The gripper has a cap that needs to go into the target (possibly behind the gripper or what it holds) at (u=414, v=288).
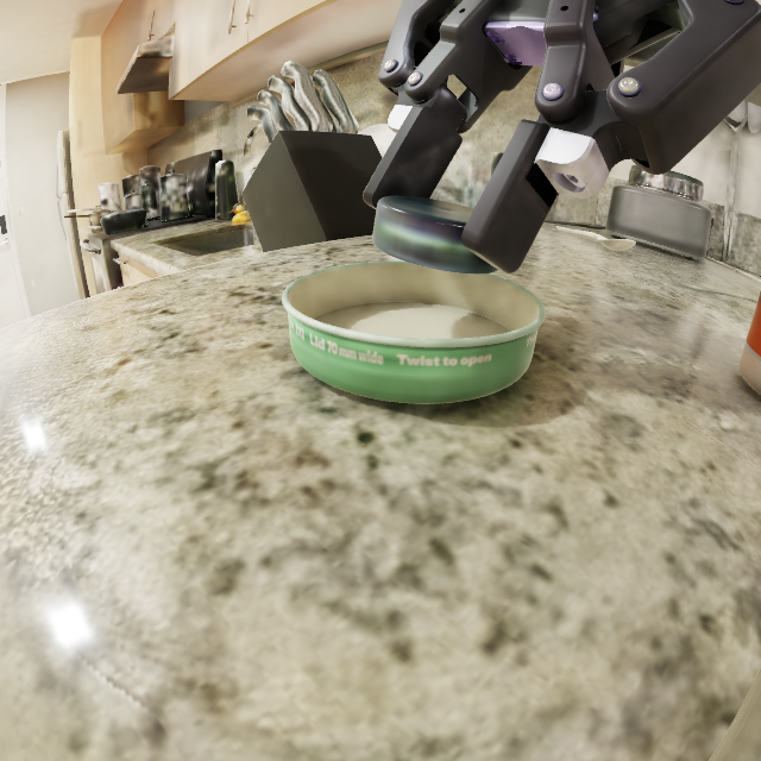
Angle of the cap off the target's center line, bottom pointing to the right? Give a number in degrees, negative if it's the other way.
-7
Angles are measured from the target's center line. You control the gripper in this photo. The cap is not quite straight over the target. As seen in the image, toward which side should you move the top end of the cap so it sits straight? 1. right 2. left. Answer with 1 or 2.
2
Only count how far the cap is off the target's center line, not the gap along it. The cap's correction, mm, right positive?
-5.9 mm
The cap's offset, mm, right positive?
5.9 mm
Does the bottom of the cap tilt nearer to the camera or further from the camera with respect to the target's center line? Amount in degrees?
4° further
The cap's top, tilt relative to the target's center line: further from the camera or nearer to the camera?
nearer
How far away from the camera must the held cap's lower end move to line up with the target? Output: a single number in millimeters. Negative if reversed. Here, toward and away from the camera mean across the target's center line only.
-14.1
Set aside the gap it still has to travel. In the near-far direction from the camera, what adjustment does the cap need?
Move it nearer the camera.
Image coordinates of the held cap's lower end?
(437, 251)
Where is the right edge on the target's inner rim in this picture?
(536, 299)
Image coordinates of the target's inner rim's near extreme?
(407, 336)
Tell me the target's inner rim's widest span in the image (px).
253
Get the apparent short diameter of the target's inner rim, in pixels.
74
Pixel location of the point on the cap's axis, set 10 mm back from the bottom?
(443, 220)
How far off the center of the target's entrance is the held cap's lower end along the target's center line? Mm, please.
8.6 mm
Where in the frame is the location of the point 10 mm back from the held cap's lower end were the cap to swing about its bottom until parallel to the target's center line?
(439, 219)
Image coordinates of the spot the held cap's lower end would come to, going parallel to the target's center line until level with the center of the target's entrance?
(435, 277)
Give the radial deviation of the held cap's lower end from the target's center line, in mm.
15.3
